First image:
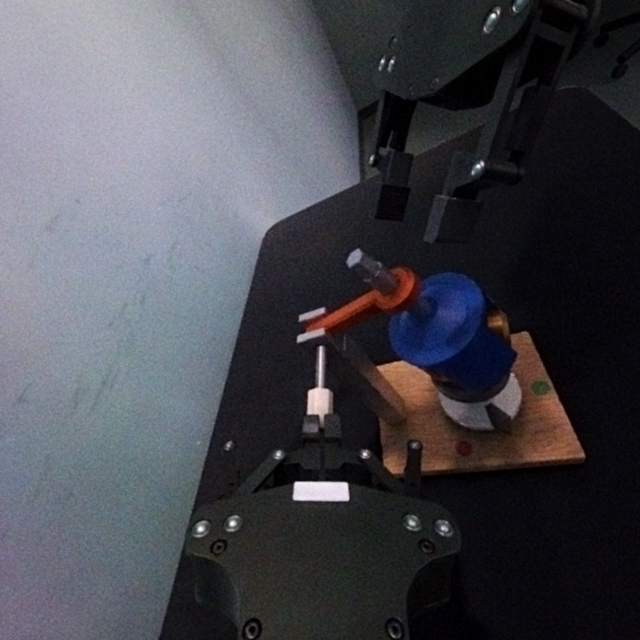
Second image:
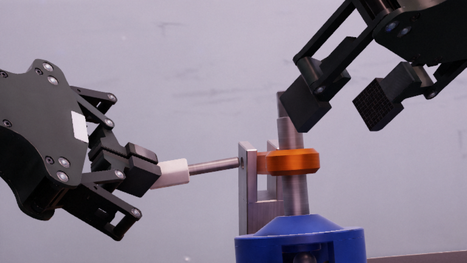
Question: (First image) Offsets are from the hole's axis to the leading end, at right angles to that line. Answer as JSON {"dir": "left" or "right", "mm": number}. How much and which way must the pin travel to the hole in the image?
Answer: {"dir": "left", "mm": 2.3}
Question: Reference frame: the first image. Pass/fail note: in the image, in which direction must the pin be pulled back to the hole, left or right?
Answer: Left
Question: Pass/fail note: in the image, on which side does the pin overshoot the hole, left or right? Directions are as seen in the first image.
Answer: Right
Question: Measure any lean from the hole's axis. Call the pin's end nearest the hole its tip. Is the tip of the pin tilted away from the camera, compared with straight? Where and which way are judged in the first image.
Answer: No
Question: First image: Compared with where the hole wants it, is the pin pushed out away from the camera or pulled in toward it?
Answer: Pulled in
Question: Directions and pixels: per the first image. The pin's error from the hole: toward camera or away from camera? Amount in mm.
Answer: Toward camera, 4.1 mm.
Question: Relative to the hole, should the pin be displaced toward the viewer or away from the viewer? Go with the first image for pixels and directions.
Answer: Away from the viewer
